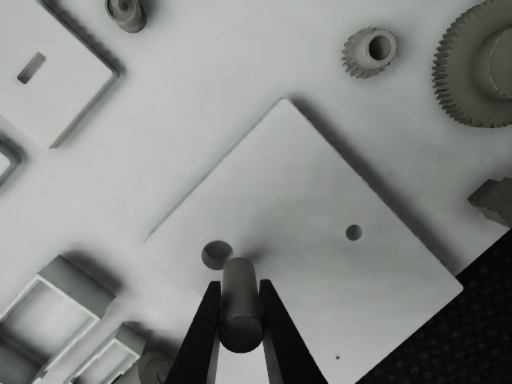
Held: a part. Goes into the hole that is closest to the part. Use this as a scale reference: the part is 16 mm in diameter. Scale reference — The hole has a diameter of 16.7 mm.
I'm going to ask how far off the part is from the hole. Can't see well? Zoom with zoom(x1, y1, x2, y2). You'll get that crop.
zoom(170, 210, 320, 360)
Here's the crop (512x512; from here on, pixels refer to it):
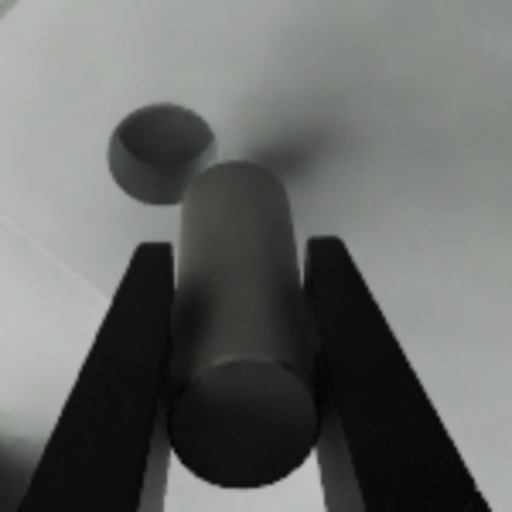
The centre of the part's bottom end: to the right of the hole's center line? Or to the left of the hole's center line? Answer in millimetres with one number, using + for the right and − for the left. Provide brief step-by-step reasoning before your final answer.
Leading end at (235, 210), hole at (163, 155)
Gap along the axis ≈ 8.7 mm
Pushed straight in, it lands at (234, 183)
Its miss has a component of 70.8 px to the right
Scale that way ≈ 6.52 px/mm
Offset = 70.8 / 6.52 = 10.9 mm
So: 10.9
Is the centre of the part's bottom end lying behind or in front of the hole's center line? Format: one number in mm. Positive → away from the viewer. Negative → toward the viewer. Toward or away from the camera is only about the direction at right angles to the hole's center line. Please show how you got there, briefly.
Leading end at (235, 210), hole at (163, 155)
Gap along the axis ≈ 8.7 mm
Pushed straight in, it lands at (234, 183)
Its miss has a component of 28.4 px away from the viewer
Scale that way ≈ 5.98 px/mm
Offset = 28.4 / 5.98 = 4.7 mm
So: 4.7
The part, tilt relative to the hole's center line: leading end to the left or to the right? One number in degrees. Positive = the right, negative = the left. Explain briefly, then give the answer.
Leading end at (235, 210)
30 mm back along its center line: (240, 322)
If it were straight, that would be at (242, 329)
The difference has a component of 2.5 px to the left
At about 8.3 px/mm, that's 2.5 / 8.3 = 0.3 mm
Its back end leans asin(0.3 / 30) = 1° that way, so its leading end points to the right
So: 1
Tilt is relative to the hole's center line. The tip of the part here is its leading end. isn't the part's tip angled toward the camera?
no
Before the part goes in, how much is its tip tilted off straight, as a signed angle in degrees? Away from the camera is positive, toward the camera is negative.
+2°
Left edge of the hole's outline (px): (107, 155)
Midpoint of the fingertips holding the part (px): (228, 262)
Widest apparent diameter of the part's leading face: 109 px
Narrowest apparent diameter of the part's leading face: 100 px
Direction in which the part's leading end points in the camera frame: [-0.07, -0.21, 0.98]
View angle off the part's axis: 26°
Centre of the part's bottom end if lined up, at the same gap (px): (161, 181)
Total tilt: 2°
